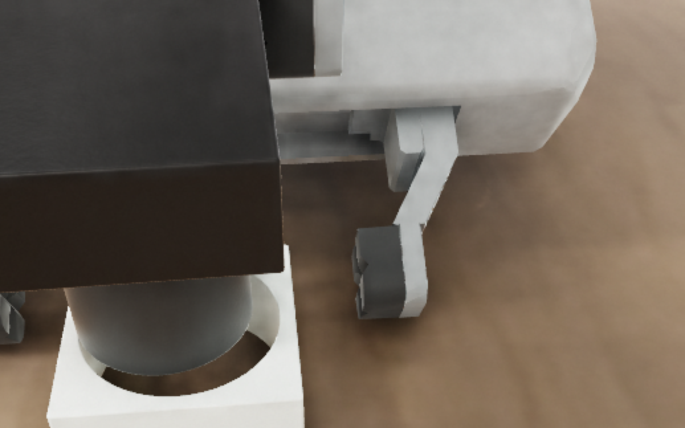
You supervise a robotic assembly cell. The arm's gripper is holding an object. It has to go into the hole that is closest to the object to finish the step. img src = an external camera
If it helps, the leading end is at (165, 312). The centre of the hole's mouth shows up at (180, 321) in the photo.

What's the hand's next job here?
Move the object 3 mm right and 2 mm towards the camera. Then guide it straight in.

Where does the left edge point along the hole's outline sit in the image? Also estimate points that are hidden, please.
(78, 338)

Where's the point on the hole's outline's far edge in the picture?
(169, 259)

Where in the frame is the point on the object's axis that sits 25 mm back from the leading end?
(148, 215)

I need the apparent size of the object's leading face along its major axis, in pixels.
178

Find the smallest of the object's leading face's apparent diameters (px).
119

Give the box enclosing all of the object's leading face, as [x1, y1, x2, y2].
[75, 255, 252, 377]

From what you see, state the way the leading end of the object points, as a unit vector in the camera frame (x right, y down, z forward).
[-0.02, 0.71, 0.70]

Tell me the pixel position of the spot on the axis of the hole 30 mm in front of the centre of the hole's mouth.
(160, 201)

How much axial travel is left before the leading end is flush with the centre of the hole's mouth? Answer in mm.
1 mm

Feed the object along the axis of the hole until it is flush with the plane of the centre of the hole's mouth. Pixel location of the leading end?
(166, 317)

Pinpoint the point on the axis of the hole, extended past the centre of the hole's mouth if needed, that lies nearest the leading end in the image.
(179, 316)
